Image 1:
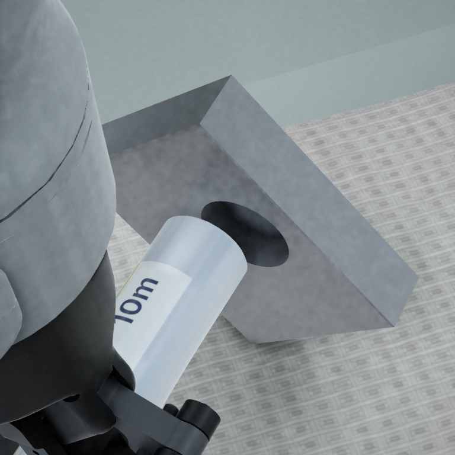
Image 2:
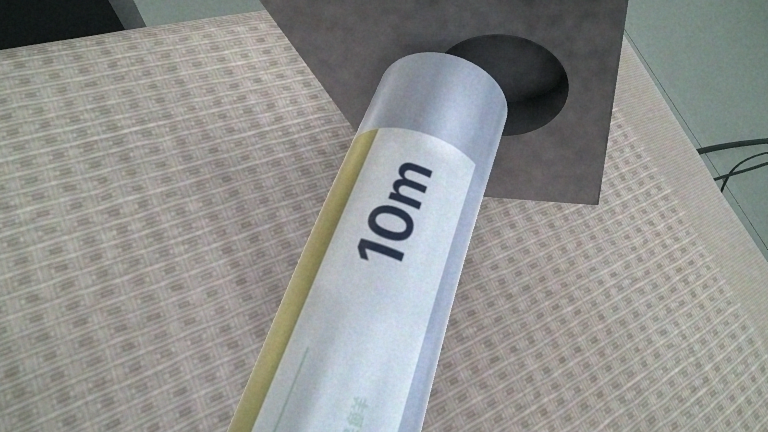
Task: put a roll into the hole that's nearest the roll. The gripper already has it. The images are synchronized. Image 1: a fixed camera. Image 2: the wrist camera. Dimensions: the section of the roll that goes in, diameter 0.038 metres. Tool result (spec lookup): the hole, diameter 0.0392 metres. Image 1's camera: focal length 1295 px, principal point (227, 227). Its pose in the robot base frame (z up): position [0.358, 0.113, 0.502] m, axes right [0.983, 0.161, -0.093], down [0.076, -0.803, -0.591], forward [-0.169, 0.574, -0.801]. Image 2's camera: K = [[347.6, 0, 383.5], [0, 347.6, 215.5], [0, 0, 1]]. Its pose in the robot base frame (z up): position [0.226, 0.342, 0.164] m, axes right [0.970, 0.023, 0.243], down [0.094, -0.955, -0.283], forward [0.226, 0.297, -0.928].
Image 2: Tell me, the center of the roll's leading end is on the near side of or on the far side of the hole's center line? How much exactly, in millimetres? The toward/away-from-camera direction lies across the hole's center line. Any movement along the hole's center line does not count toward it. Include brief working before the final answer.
Image 2: leading end at (441, 103), hole at (494, 93)
Image 1: leading end at (207, 245), hole at (244, 234)
Let g be the gap along the axis, d the offset away from image 2's camera, and s the offset to the right in image 2
s ≈ -13.9 mm
In image 2 it looks 5.3 mm out along the axis: 0.72 g + 0.69 d + 0.06 s = 5.3
In image 1 it looks -10.7 mm across the axis (right is positive): 0.61 d + 0.79 s = -10.7
Solving: g = 8.1 mm, d = 0.5 mm
Final answer: far side, 0.5 mm
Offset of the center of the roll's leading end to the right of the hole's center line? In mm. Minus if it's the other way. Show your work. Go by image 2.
Leading end at (441, 103), hole at (494, 93)
Gap along the axis ≈ 8.0 mm
Pushed straight in, it lands at (448, 83)
Its miss has a component of 47.0 px left
Scale that way ≈ 3.39 px/mm
Offset = 47.0 / 3.39 = 13.9 mm
Final answer: -13.9
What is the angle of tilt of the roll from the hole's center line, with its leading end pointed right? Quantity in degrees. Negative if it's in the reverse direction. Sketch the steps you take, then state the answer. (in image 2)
Leading end at (441, 103)
50 mm back along its center line: (385, 260)
If it were straight, that would be at (388, 261)
The difference has a component of 3.1 px left
At about 4.12 px/mm, that's 3.1 / 4.12 = 0.8 mm
Its tail end leans asin(0.8 / 50) = 1° that way, so its leading end points right
Final answer: 1
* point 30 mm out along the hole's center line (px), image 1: (209, 292)
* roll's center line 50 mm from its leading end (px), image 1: (144, 342)
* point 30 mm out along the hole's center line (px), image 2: (471, 179)
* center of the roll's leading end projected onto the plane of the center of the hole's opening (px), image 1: (216, 230)
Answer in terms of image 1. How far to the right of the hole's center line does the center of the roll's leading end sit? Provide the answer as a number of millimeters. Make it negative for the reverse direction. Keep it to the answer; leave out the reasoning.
-10.6
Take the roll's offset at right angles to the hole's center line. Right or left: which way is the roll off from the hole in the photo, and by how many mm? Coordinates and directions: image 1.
Left, 10.6 mm
